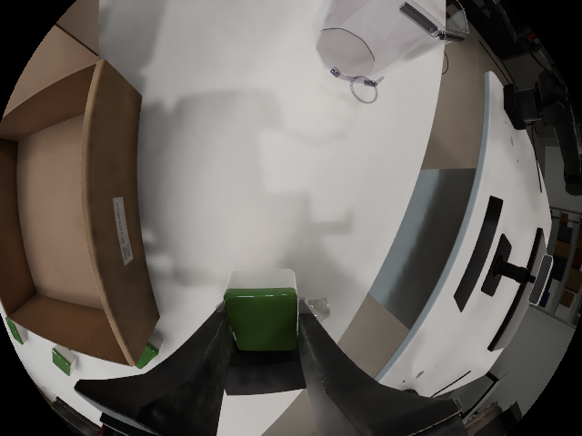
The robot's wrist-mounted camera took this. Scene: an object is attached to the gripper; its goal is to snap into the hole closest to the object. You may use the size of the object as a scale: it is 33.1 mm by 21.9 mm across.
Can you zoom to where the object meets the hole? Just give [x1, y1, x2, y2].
[210, 240, 360, 390]
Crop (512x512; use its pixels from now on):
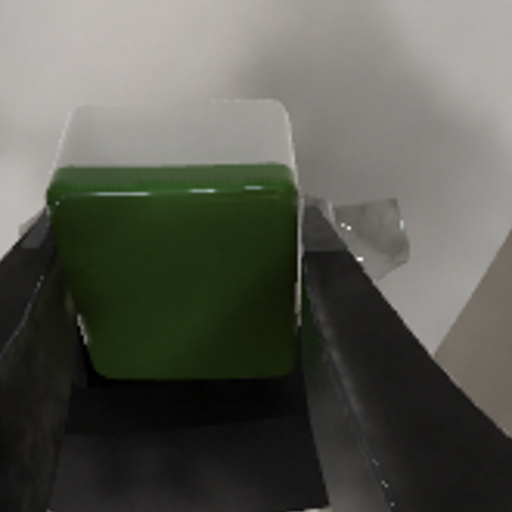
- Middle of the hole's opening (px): (164, 341)
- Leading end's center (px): (195, 334)
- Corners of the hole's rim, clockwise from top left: (74, 308), (246, 296), (267, 373), (71, 388)
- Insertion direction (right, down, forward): [0.00, 0.99, 0.17]
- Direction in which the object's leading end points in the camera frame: [0.01, 0.94, 0.35]
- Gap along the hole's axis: 7.1 mm
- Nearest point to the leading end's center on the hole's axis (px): (161, 313)
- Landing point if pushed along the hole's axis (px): (197, 362)
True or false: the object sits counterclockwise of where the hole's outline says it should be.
False.
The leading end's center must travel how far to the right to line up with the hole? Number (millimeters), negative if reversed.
-5.6
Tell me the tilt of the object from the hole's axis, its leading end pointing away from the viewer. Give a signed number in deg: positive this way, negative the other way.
11
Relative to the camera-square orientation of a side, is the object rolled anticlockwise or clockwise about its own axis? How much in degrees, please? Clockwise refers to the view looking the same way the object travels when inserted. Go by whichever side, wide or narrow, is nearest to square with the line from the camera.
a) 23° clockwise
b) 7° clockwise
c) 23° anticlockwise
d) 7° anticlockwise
b
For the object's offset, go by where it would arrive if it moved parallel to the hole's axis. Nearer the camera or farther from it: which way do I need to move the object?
Farther from it.
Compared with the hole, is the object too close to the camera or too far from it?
Too close
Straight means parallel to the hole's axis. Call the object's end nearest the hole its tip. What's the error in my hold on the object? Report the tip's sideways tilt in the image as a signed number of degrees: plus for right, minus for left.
2°
